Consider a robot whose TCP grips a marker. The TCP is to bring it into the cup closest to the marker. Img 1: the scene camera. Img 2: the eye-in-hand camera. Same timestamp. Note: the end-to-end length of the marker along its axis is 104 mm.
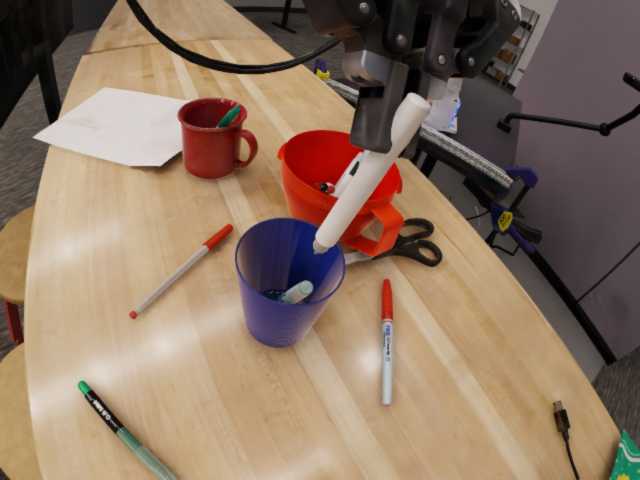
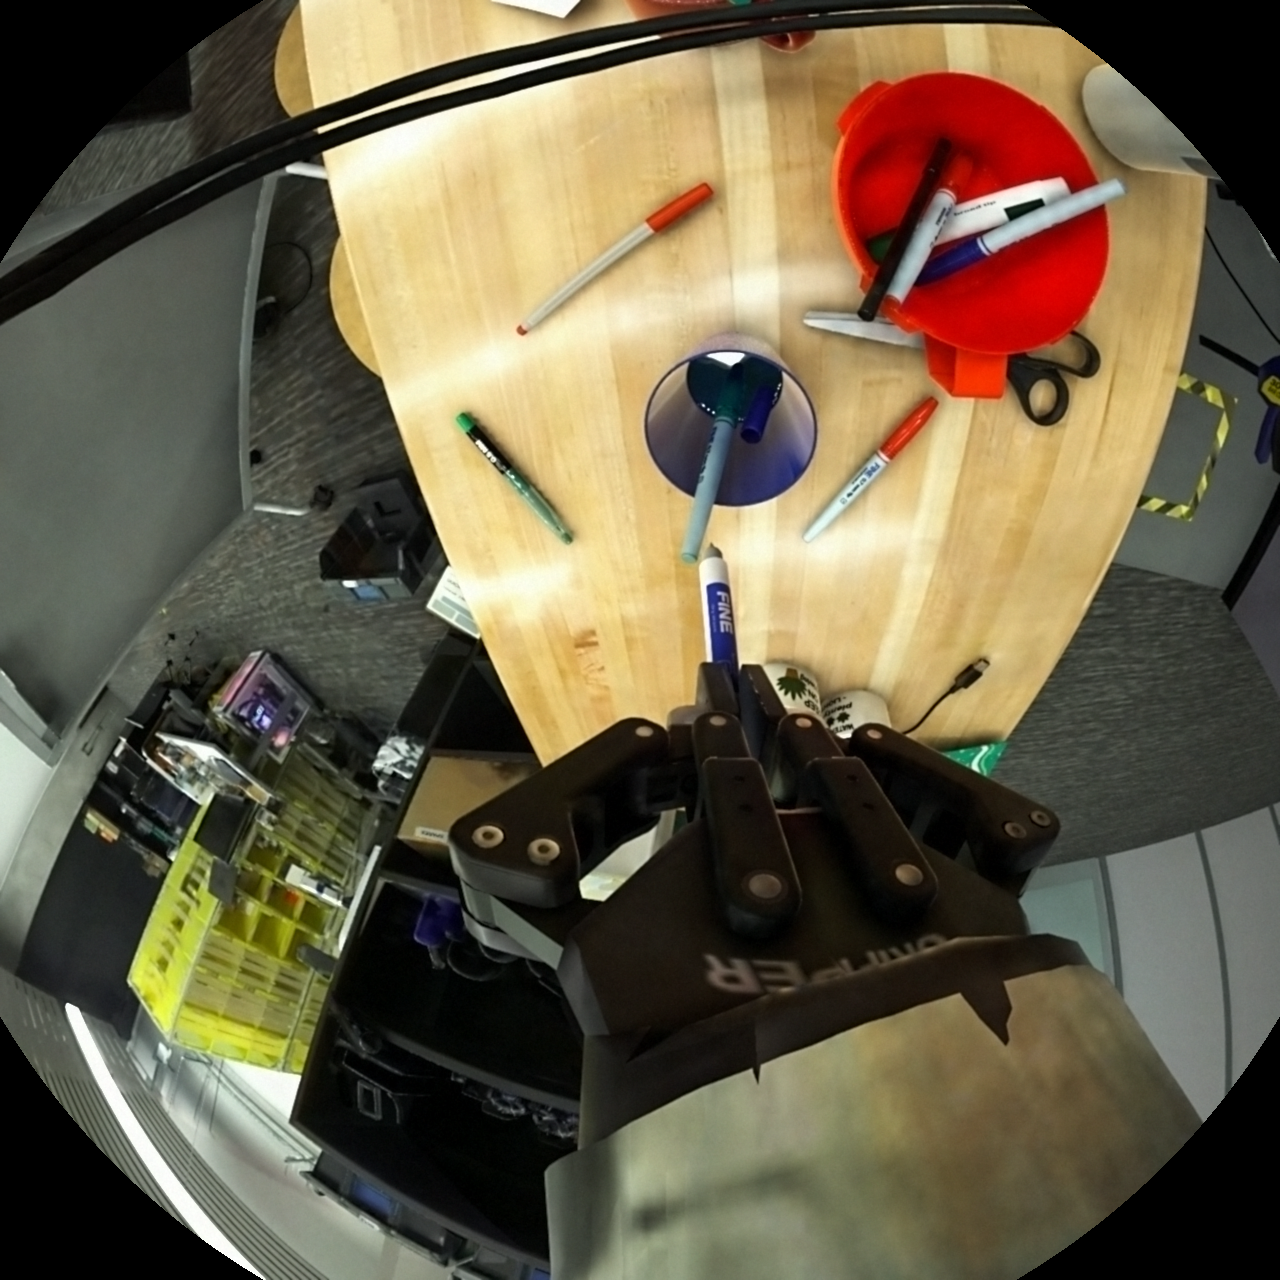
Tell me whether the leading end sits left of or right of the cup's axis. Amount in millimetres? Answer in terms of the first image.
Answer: Right, 13.9 mm
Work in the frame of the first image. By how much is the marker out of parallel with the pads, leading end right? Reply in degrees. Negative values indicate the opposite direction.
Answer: 0
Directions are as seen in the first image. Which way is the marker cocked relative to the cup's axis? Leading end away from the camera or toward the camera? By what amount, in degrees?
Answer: Away, 1°
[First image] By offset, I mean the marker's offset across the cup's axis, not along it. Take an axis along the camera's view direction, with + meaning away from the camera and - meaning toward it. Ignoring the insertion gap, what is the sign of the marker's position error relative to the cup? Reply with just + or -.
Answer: -
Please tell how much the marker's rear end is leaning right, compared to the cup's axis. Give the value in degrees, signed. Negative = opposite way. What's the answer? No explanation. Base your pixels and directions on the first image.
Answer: 11
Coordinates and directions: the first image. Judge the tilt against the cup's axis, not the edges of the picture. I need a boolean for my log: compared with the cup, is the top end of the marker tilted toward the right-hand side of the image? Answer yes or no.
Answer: yes
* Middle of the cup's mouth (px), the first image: [291, 257]
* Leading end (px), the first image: [314, 254]
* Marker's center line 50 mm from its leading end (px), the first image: [355, 194]
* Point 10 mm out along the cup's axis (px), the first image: [293, 248]
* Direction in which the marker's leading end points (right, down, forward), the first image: [-0.39, 0.58, 0.72]
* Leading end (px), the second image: [711, 542]
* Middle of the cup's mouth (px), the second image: [730, 433]
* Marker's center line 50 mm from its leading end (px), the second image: [720, 635]
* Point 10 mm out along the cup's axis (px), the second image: [729, 441]
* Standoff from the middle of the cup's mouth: 44.7 mm
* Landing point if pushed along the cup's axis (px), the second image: [717, 492]
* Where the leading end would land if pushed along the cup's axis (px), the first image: [301, 295]
